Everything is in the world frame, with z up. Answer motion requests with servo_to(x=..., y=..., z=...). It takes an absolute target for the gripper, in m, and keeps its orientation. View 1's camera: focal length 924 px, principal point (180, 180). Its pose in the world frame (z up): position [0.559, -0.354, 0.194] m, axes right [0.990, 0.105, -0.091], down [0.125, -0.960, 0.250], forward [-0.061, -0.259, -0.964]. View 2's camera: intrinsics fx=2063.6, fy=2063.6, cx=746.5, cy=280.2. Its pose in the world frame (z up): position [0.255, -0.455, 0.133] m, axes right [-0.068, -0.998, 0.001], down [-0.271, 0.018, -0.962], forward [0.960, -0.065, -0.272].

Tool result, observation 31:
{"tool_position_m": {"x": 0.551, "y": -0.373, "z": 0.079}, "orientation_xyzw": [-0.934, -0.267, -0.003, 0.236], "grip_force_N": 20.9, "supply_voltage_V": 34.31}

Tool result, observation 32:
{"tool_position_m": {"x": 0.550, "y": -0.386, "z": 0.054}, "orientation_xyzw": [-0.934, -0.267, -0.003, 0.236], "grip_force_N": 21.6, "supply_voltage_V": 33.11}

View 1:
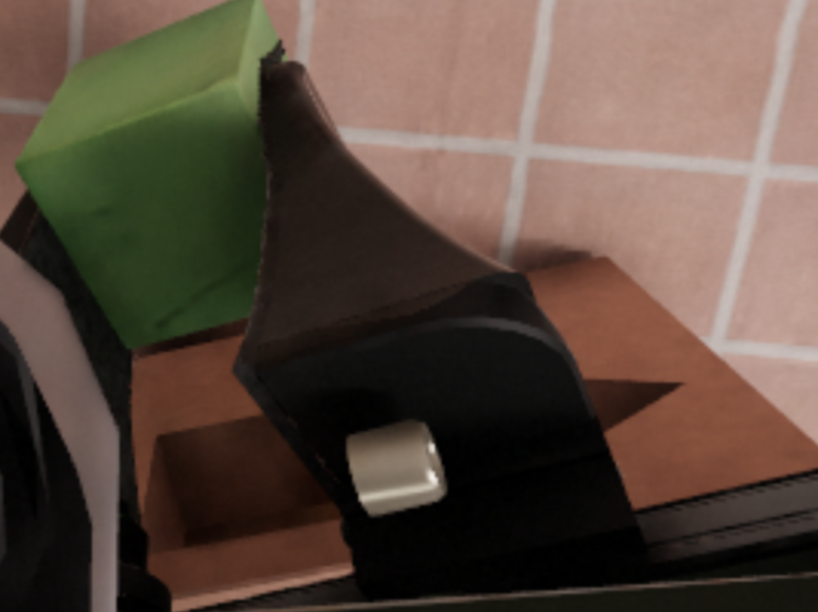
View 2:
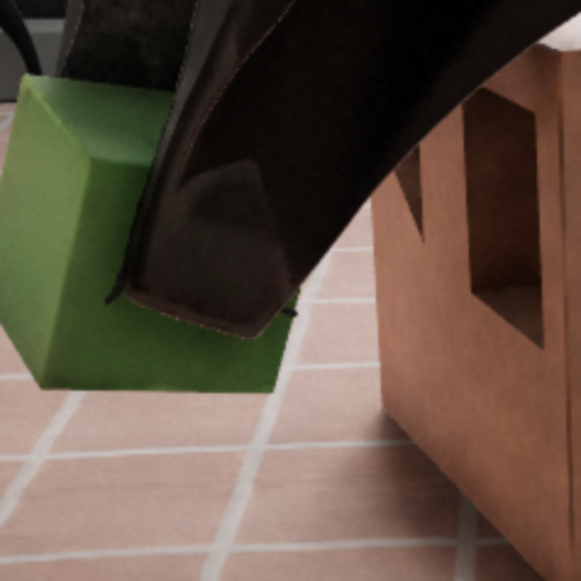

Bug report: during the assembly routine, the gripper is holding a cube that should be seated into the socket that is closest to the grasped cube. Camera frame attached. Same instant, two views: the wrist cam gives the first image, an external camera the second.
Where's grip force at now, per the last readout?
21.6 N
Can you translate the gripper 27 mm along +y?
servo_to(x=0.550, y=-0.359, z=0.054)
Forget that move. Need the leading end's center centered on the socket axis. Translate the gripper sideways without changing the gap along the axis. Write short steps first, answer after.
Now at {"x": 0.550, "y": -0.386, "z": 0.054}
Move by {"x": -0.007, "y": -0.003, "z": 0.003}
x: 0.550 - 0.007 = 0.543
y: -0.386 - 0.003 = -0.389
z: 0.054 + 0.003 = 0.057
So: servo_to(x=0.543, y=-0.389, z=0.057)
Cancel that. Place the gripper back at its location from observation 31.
servo_to(x=0.551, y=-0.373, z=0.079)
